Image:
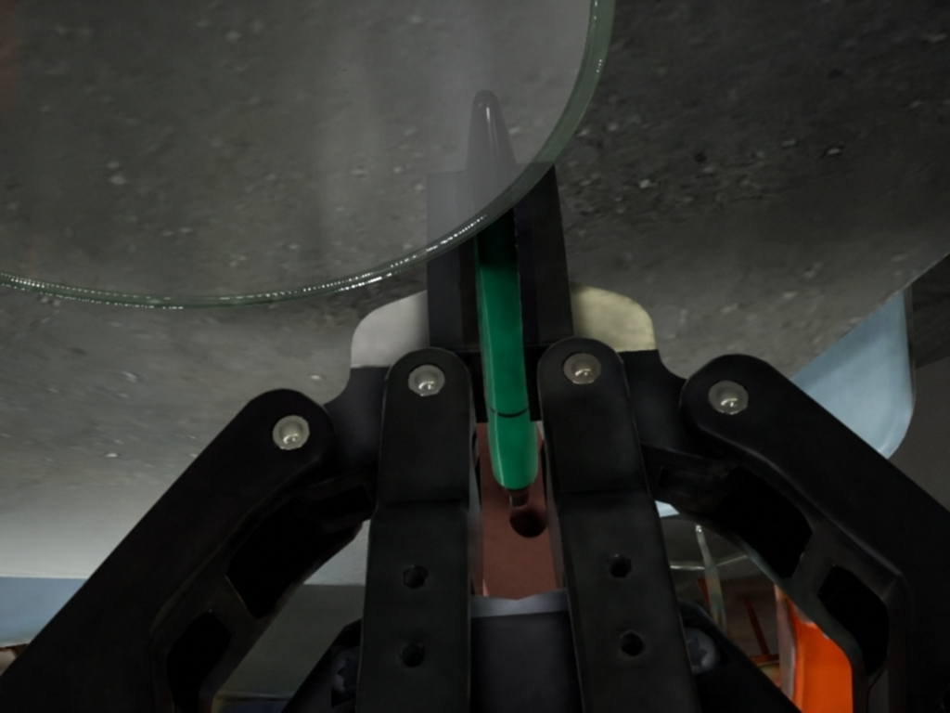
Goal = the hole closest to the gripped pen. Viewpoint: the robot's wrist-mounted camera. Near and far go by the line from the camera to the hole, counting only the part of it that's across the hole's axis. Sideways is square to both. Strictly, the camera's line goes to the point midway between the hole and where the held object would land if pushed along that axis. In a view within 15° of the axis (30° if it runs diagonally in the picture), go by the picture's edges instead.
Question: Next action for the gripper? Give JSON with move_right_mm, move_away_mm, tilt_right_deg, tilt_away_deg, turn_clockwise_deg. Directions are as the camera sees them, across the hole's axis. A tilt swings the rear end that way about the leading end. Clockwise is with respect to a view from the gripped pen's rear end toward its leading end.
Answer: {"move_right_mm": 5.3, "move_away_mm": -2.6, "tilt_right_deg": 12, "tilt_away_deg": 0, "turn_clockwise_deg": 0}

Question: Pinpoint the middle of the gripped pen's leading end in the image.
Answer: (517, 497)

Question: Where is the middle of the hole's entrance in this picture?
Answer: (528, 518)

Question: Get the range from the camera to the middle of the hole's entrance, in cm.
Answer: 27.1 cm

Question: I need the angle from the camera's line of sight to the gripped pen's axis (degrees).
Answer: 25°

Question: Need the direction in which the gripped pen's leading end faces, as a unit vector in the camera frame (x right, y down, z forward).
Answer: [0.07, 0.55, 0.83]

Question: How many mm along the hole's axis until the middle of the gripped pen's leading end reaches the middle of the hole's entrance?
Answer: 3.4 mm

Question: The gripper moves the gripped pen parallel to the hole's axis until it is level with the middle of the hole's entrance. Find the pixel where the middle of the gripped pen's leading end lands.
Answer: (515, 501)
